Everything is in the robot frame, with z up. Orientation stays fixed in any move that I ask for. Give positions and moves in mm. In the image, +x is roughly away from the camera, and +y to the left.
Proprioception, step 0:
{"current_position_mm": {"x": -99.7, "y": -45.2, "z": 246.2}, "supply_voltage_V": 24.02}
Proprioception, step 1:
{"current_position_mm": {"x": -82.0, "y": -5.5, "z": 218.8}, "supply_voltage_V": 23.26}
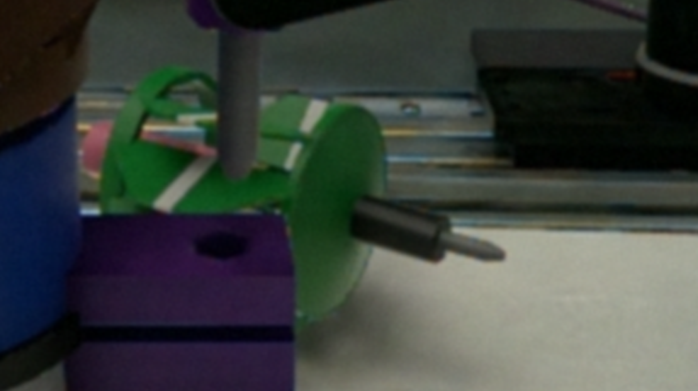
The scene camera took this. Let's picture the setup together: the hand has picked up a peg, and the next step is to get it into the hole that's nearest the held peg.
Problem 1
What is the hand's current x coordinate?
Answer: -82.0 mm

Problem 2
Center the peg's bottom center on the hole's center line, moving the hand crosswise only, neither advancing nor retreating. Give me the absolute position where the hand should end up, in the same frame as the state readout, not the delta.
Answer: {"x": -80.2, "y": -3.4, "z": 218.8}

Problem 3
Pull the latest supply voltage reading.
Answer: 23.26 V

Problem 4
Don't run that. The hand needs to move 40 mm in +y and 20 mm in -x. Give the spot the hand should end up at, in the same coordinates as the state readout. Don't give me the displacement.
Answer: {"x": -102.0, "y": 34.5, "z": 218.8}

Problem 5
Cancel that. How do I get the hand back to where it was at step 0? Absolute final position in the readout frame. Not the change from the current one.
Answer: {"x": -99.7, "y": -45.2, "z": 246.2}
